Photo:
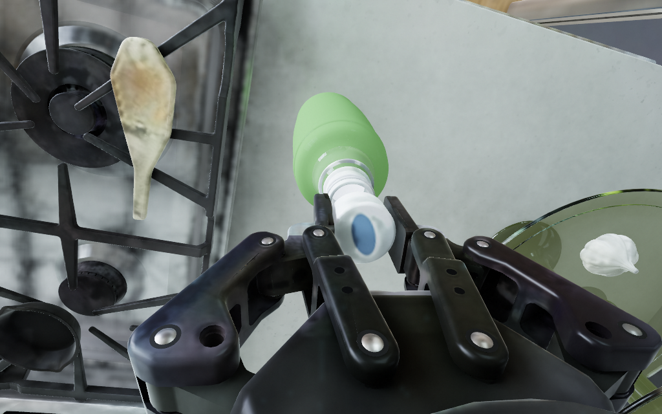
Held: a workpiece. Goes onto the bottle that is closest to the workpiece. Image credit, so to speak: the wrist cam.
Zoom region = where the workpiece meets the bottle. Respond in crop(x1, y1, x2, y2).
crop(290, 140, 420, 270)
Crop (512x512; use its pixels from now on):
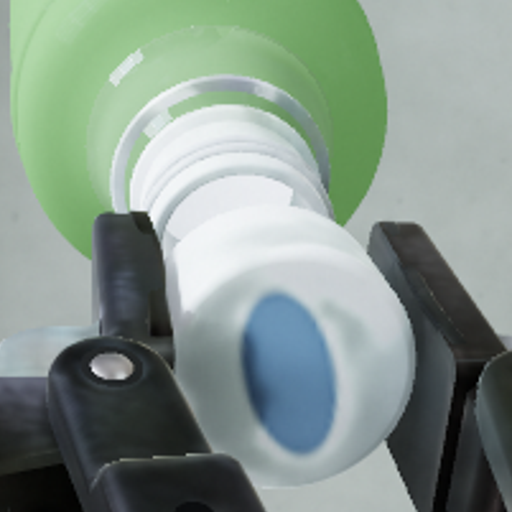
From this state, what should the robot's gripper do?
Swing the workpiece's back end 3 deg left and 7 deg away from the camera, pivoting on its leading end. Then slide it straight on.
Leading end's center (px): (264, 320)
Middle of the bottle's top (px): (241, 250)
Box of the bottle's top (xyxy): [147, 163, 334, 332]
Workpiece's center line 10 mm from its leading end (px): (278, 351)
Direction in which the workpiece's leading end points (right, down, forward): [-0.10, -0.32, 0.94]
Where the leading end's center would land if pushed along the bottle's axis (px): (241, 249)
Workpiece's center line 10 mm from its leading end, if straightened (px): (276, 361)
